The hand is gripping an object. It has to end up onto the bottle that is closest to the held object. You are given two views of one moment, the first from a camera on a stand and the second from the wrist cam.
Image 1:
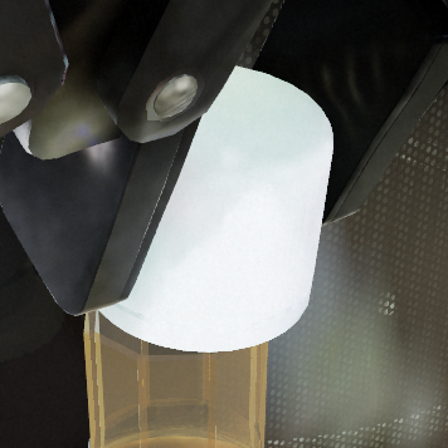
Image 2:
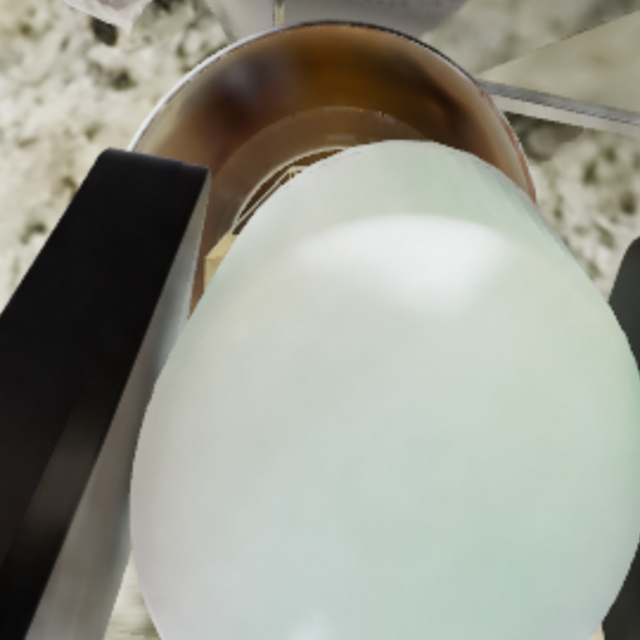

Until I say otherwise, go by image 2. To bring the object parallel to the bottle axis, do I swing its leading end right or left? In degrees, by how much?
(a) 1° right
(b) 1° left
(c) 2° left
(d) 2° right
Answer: c
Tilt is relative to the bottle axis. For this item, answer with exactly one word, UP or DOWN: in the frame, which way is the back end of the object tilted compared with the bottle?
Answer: DOWN
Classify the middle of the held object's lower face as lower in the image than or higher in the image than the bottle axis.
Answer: Lower
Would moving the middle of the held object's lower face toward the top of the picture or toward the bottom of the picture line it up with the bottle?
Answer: Up
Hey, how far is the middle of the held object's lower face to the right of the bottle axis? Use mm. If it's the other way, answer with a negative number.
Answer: +3.5
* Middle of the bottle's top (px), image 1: [175, 312]
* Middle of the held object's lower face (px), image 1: [198, 280]
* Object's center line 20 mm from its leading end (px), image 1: [208, 145]
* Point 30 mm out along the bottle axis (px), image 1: [172, 93]
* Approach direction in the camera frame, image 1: [0.00, 0.82, 0.57]
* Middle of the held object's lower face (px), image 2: [392, 328]
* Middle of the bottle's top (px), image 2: [347, 310]
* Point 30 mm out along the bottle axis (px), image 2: [378, 400]
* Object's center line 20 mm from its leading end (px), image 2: [412, 433]
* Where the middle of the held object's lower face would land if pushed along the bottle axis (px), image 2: [387, 319]
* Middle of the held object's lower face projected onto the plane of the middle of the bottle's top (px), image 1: [198, 306]
